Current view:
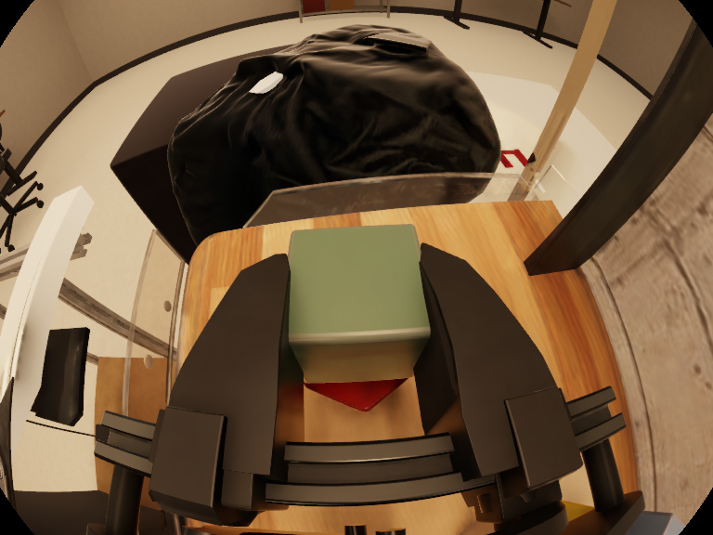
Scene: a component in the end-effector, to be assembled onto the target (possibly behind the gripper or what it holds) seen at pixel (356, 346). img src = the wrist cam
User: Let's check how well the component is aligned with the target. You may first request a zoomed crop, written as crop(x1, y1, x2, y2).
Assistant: crop(250, 220, 480, 450)
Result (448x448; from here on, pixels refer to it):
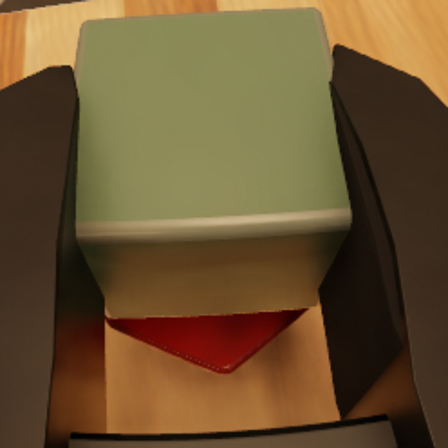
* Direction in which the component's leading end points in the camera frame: [0.03, 0.62, 0.78]
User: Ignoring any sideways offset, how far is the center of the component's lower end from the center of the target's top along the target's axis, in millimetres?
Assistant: Unclear when looking along the axis: probably 6 to 17 mm. A side view would settle it.
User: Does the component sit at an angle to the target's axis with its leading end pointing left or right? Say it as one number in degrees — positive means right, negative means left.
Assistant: 1
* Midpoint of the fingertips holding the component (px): (205, 129)
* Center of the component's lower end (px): (208, 221)
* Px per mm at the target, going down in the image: 5.7
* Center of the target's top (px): (206, 247)
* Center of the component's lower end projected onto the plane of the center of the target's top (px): (210, 245)
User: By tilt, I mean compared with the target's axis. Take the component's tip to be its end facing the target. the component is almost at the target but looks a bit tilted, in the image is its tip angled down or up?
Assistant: its tip is angled down.
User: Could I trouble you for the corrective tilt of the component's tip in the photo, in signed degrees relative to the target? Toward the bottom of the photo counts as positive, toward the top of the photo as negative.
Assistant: -8°
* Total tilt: 8°
